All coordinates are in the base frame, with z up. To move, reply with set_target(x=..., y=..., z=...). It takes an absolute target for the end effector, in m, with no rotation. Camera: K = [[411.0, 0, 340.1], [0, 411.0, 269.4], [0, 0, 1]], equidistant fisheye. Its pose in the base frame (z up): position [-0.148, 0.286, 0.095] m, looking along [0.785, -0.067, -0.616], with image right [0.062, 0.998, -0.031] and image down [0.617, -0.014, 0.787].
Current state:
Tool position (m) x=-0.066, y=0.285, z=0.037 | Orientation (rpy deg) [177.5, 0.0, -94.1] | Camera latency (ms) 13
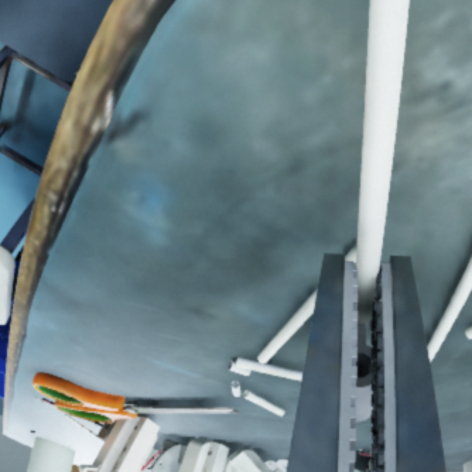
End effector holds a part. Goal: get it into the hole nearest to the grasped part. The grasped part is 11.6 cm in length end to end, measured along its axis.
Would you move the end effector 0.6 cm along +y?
set_target(x=-0.066, y=0.291, z=0.037)
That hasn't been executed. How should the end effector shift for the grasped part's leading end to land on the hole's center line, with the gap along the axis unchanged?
set_target(x=-0.066, y=0.285, z=0.033)
